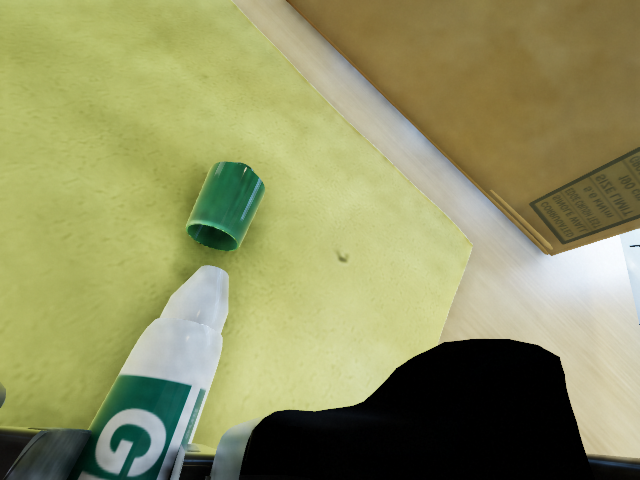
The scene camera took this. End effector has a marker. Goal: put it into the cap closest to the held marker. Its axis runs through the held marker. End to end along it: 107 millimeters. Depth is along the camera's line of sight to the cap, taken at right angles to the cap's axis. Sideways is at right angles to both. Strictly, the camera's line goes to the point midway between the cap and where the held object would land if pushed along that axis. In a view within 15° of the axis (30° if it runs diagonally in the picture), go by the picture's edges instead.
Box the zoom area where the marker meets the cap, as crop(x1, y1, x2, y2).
crop(30, 110, 320, 400)
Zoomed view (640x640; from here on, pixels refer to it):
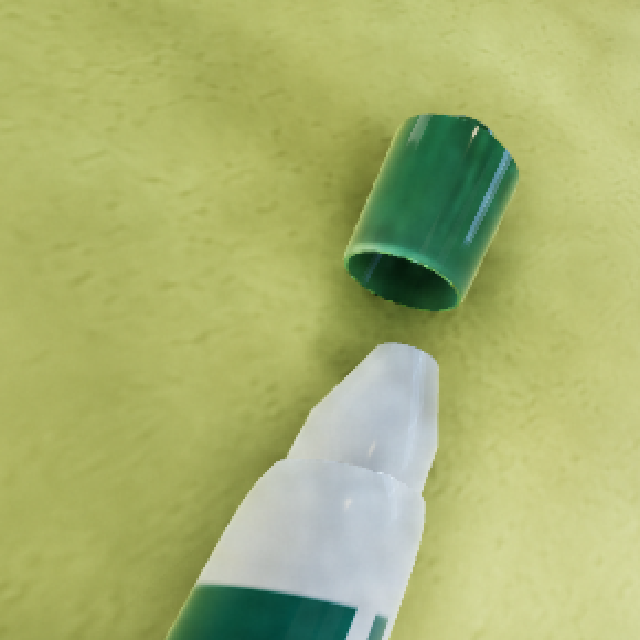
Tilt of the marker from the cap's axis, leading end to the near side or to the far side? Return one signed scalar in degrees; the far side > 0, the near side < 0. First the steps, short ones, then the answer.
If it were straight, the marker would be seen about 73° from end-on
It's seen about 63° from end-on
Its tail end leans 73 - 63 = 10° to the near side, so its leading end points to the far side
So: 10
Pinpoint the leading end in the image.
(406,360)
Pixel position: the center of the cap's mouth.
(403,283)
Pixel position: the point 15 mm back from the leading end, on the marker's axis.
(356,475)
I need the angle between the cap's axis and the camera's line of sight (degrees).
66
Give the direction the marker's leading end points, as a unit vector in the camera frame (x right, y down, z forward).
[0.10, -0.76, 0.64]
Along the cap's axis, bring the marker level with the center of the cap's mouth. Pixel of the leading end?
(434,294)
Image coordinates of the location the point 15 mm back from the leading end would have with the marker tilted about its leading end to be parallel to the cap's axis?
(357,480)
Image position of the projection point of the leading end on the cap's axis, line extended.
(373,350)
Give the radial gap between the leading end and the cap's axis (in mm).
4.1
